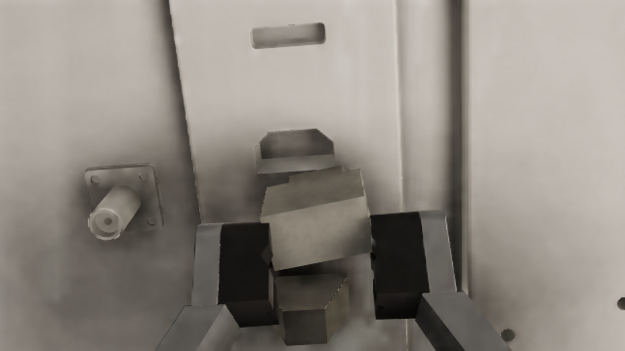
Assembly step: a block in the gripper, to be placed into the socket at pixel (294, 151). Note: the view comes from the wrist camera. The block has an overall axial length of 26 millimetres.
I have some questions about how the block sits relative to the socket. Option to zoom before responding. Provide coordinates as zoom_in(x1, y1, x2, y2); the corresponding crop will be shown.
zoom_in(210, 30, 440, 260)
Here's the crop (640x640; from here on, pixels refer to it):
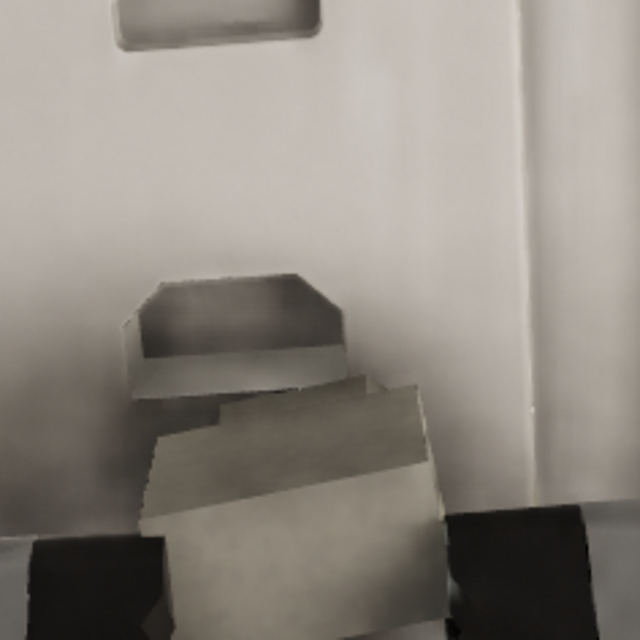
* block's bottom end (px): x=303, y=433
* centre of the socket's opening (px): x=234, y=336
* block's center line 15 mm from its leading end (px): x=302, y=504
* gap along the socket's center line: 2.8 mm
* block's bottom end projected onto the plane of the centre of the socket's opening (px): x=303, y=422
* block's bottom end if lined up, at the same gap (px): x=233, y=346

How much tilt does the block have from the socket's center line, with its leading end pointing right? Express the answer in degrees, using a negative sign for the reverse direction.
0

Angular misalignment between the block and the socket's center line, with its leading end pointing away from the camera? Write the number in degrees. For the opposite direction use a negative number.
-1

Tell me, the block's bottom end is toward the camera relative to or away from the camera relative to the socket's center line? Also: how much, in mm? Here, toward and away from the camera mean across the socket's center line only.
7.3 mm away
